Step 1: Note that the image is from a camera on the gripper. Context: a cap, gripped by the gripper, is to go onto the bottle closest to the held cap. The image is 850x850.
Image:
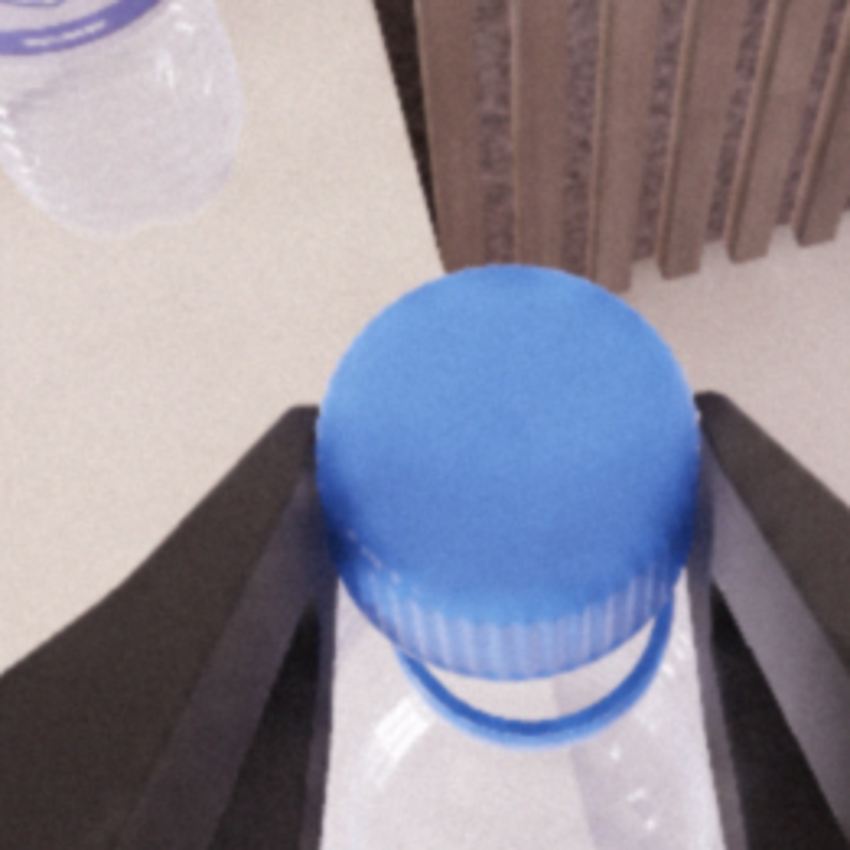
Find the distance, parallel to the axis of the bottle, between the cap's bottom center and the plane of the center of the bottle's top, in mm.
24 mm
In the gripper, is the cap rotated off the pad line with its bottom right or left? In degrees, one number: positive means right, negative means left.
0
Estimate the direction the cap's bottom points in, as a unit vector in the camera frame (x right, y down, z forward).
[0.02, 0.60, 0.80]
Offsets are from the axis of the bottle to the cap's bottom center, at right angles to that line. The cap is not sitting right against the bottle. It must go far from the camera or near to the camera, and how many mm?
Far from the camera, by 3 mm.
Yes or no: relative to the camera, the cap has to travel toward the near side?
No
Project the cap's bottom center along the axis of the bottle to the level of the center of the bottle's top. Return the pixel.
(511, 585)
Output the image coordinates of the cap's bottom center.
(509, 494)
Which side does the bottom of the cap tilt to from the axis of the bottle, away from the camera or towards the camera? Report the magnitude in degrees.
towards, 2°
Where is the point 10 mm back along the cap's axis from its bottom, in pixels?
(507, 441)
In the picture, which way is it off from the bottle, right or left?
left
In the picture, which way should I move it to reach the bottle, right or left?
right
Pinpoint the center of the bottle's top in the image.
(530, 552)
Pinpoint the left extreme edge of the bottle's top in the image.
(394, 552)
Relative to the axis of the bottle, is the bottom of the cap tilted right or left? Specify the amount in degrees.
0°
